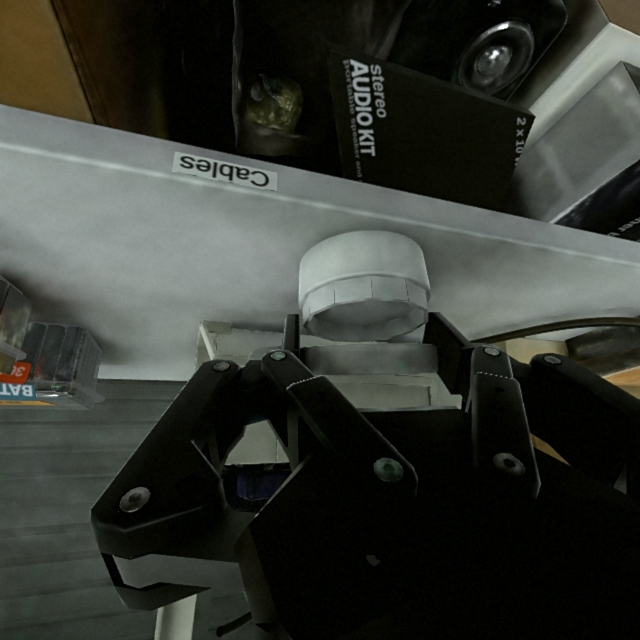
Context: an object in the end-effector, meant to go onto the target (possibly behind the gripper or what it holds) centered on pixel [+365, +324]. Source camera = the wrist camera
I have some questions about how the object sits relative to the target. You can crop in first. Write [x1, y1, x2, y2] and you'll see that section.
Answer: [220, 230, 480, 490]
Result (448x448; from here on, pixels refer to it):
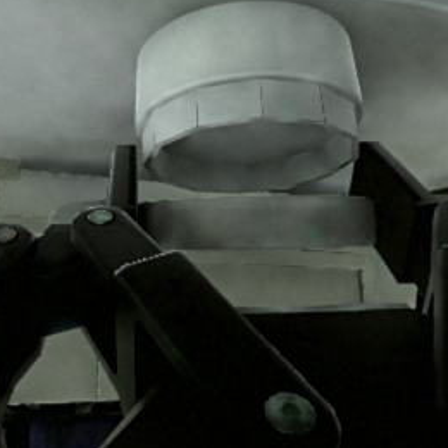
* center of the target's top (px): (250, 162)
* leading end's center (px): (249, 201)
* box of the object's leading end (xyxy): [132, 194, 372, 205]
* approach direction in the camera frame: [-0.03, -0.93, 0.36]
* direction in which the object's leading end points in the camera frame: [-0.02, -0.99, 0.12]
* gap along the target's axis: 9 mm
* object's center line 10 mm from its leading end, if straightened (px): (252, 237)
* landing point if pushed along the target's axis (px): (247, 170)
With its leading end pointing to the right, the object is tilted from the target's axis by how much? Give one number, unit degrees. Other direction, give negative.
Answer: 3
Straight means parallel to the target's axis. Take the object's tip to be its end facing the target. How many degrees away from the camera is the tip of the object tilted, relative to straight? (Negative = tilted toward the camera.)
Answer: -14°
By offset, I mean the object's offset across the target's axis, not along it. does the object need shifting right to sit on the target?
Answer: yes
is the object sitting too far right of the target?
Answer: no
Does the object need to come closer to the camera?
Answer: Yes.
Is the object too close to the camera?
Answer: No.
